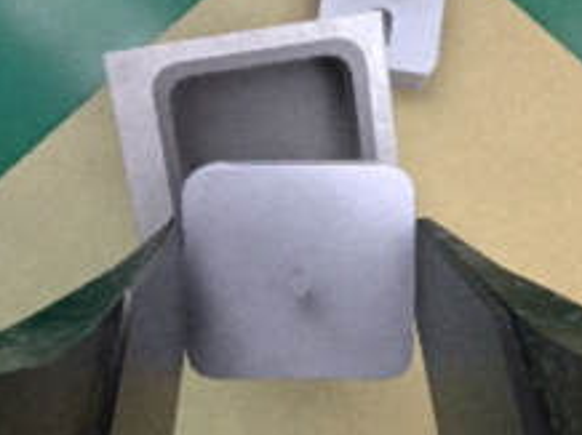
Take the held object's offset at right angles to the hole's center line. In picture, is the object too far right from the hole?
Yes
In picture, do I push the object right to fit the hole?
No
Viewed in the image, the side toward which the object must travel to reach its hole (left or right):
Left
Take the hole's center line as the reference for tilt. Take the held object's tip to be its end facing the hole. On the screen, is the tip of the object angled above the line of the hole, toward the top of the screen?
No
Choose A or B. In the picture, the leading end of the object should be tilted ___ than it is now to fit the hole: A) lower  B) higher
B
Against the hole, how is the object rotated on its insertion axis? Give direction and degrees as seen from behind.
Clockwise 8°
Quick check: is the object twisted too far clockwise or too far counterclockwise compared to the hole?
clockwise
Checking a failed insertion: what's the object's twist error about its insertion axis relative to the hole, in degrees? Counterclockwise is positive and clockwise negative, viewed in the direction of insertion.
-8°
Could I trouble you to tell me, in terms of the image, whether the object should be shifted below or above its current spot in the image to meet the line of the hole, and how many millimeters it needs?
Above, 25 mm
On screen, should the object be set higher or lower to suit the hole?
higher
